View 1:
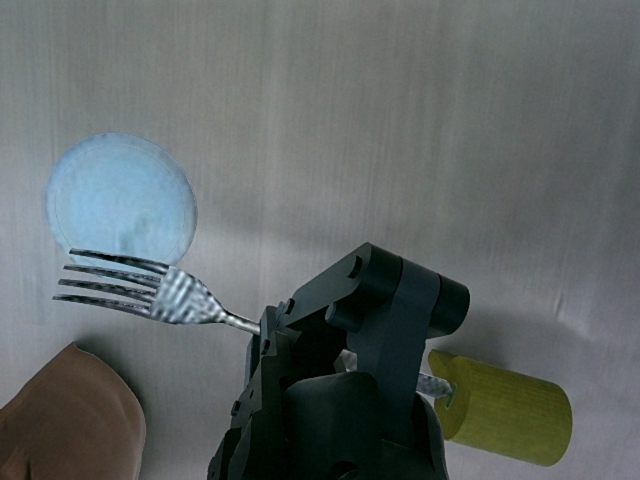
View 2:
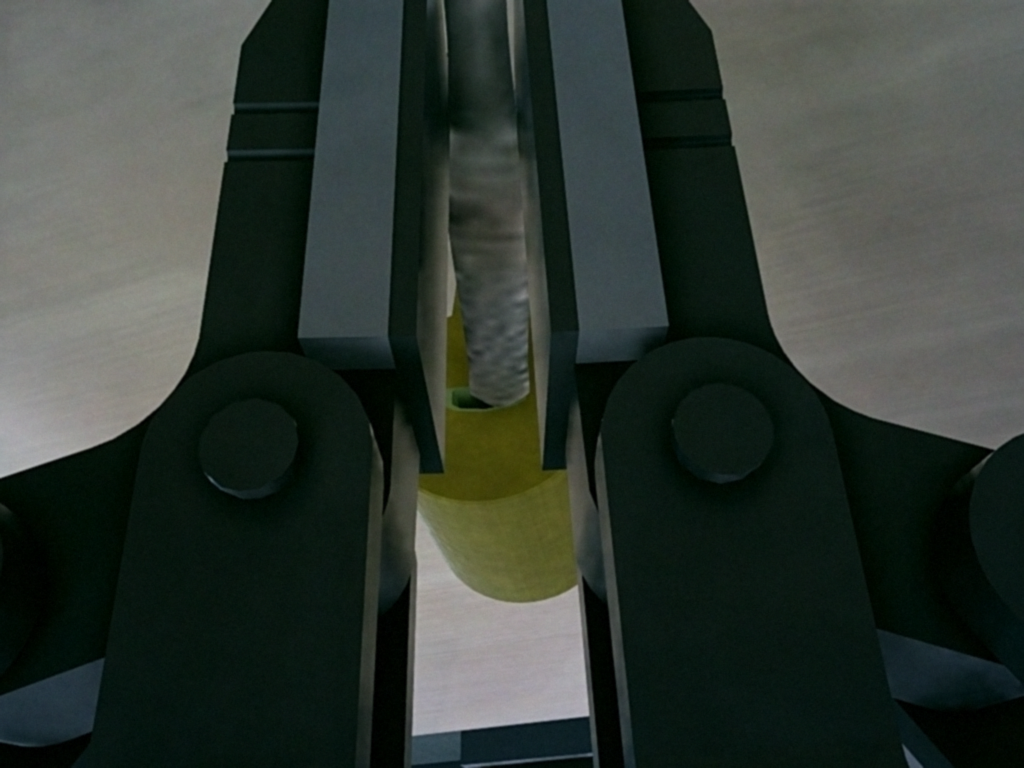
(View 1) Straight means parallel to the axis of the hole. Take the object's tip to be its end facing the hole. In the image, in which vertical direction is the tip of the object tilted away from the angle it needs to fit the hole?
Down
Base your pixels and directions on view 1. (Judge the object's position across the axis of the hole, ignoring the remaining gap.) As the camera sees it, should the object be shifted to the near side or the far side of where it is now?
the far side
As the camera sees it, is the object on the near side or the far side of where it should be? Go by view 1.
the near side
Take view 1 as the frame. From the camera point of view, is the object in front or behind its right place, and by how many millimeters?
In front, 3 mm
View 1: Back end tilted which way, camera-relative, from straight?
Toward the camera.
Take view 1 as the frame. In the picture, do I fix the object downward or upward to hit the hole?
Fix it downward in the picture.
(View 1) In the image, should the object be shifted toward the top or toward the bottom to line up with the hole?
Toward the bottom
